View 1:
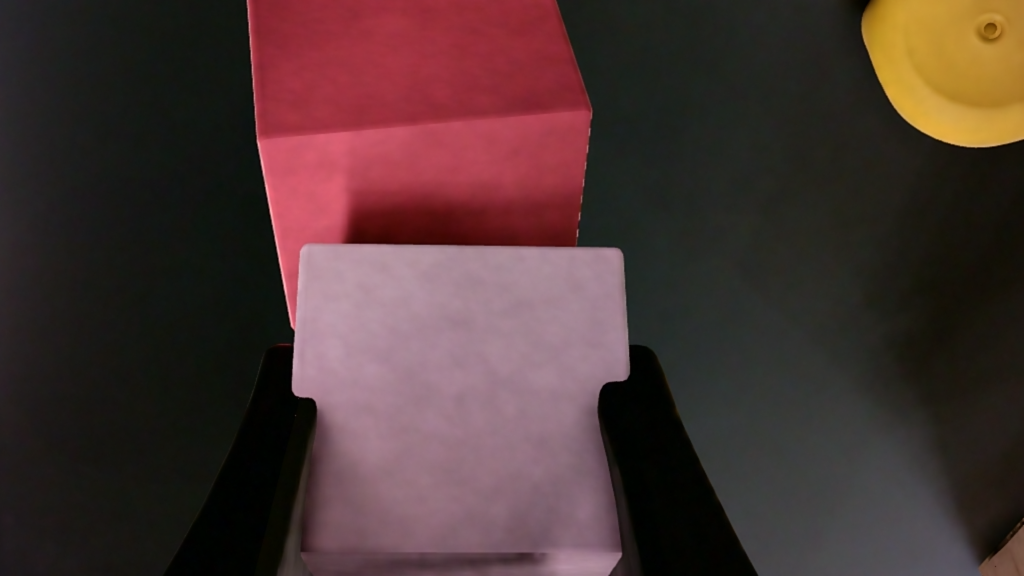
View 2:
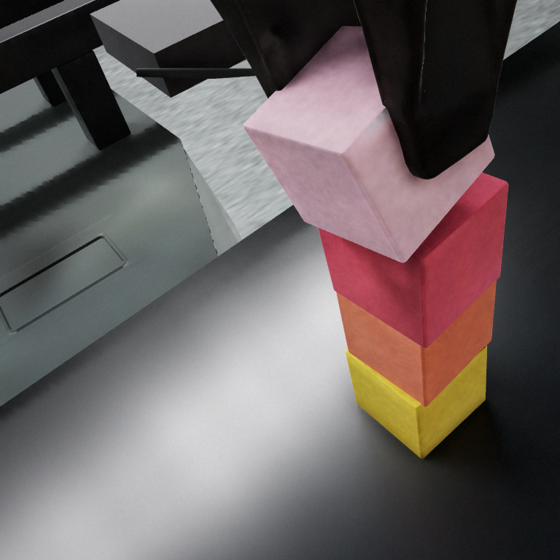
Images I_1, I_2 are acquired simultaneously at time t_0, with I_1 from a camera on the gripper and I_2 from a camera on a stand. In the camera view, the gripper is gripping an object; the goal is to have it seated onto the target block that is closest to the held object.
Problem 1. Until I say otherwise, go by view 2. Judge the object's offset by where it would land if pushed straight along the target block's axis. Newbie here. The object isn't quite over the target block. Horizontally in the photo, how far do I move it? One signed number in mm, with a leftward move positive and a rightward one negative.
-3.2 mm

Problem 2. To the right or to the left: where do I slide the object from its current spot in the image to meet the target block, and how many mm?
To the right, 3.2 mm

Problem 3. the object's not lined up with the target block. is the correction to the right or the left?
to the right

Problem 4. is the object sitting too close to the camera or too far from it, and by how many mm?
too close to the camera, 6.7 mm

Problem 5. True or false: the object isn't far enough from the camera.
True

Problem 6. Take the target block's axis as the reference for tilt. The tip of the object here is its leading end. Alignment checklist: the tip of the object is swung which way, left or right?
right

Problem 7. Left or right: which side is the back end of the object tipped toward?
Left

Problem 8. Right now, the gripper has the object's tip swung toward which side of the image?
Right

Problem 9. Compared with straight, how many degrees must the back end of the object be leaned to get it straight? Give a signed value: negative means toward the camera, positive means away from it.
+4.0°

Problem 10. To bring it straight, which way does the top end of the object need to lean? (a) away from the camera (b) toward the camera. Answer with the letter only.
a
